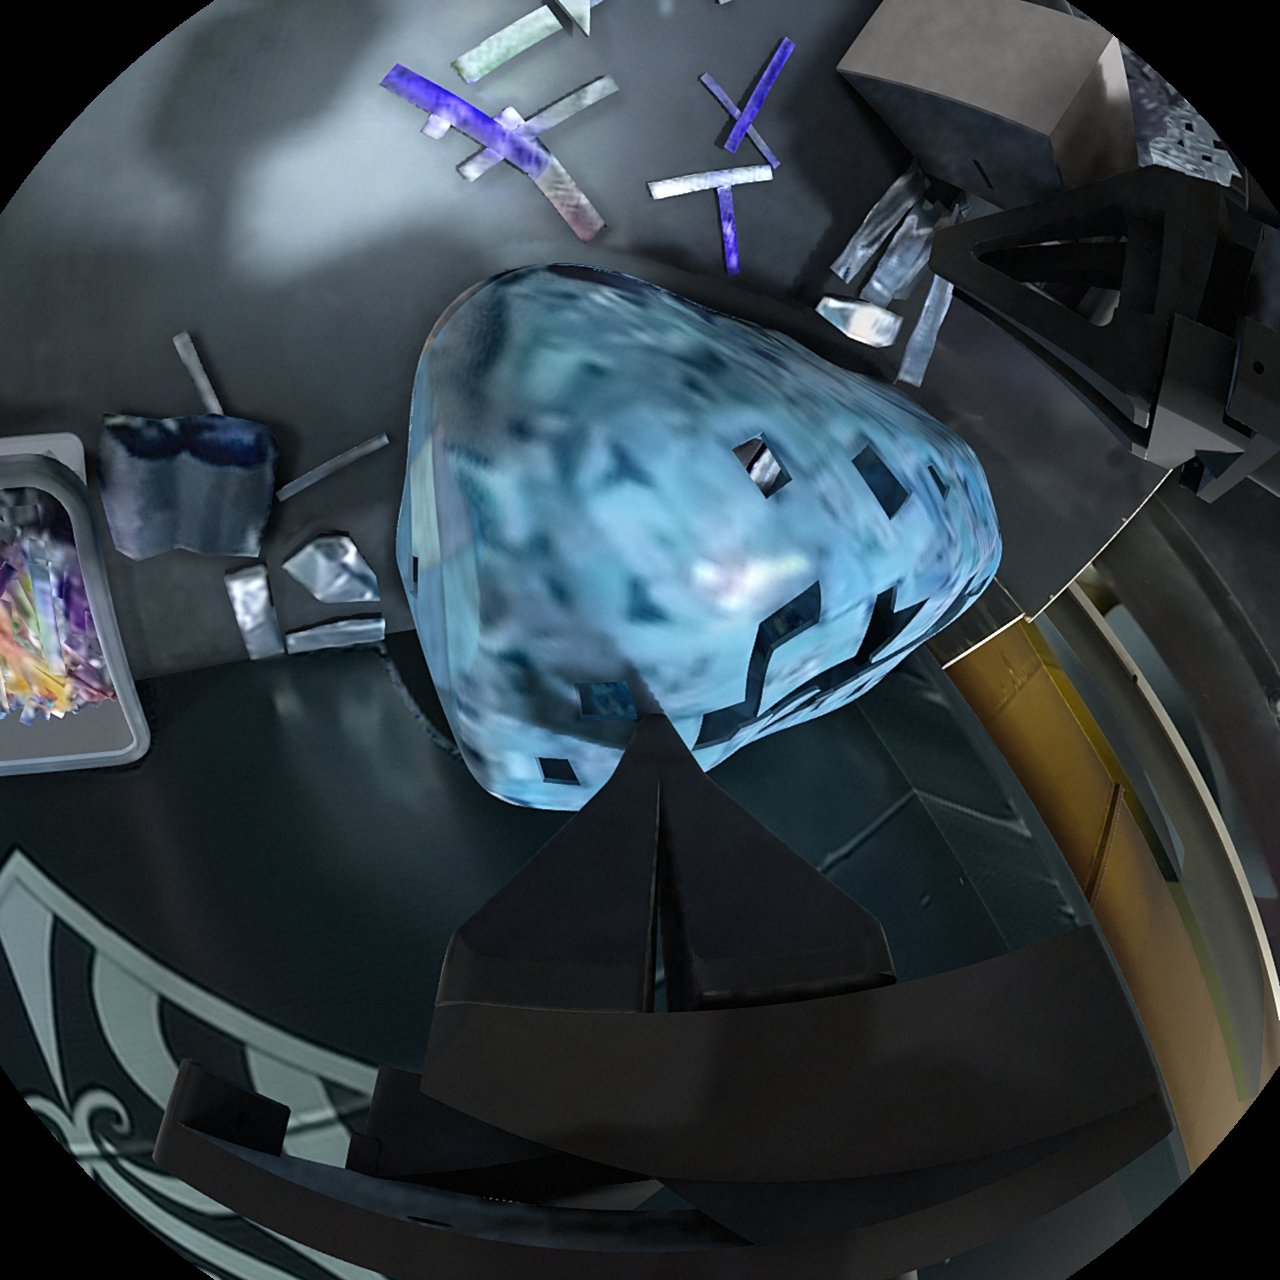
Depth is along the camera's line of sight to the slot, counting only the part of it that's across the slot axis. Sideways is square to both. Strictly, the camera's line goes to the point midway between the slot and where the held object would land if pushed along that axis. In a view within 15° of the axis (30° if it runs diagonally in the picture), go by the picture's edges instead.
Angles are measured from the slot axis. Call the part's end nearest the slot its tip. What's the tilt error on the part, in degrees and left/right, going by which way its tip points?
14° left

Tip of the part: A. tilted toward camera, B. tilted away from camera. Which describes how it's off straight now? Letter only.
B

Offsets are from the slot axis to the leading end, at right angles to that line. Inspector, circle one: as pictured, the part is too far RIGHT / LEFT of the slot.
Right

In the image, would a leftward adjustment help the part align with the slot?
Yes

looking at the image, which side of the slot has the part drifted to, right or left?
right
